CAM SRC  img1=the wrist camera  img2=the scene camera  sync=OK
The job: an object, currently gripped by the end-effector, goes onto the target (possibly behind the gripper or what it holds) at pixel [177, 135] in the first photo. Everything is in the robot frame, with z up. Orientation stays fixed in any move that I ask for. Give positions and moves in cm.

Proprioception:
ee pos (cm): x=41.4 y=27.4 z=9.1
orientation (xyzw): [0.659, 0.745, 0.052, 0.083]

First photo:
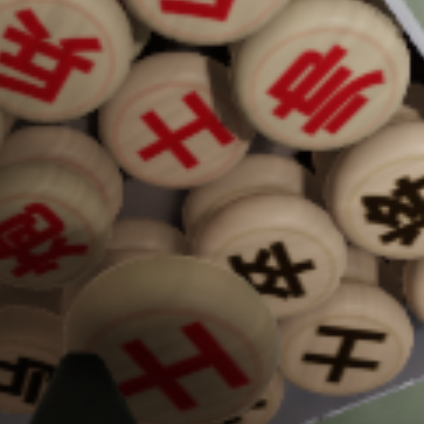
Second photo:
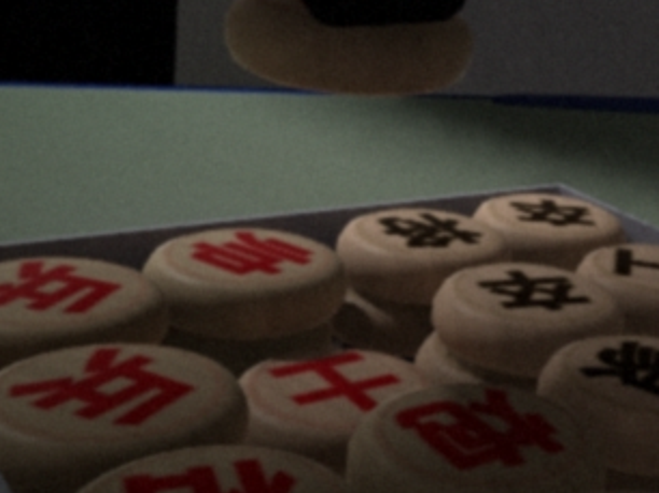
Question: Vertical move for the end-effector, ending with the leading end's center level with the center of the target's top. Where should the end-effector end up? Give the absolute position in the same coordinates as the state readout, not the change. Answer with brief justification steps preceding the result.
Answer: Now at x=41.4 y=27.4 z=9.1
Move by x=0.0 y=0.0 z=-4.0
x: 41.4 + 0.0 = 41.4
y: 27.4 + 0.0 = 27.4
z: 9.1 - 4.0 = 5.1
=> x=41.4 y=27.4 z=5.1
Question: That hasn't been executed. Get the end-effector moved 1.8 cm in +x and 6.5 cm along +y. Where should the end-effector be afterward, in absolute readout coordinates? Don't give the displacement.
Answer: x=43.2 y=33.9 z=9.1
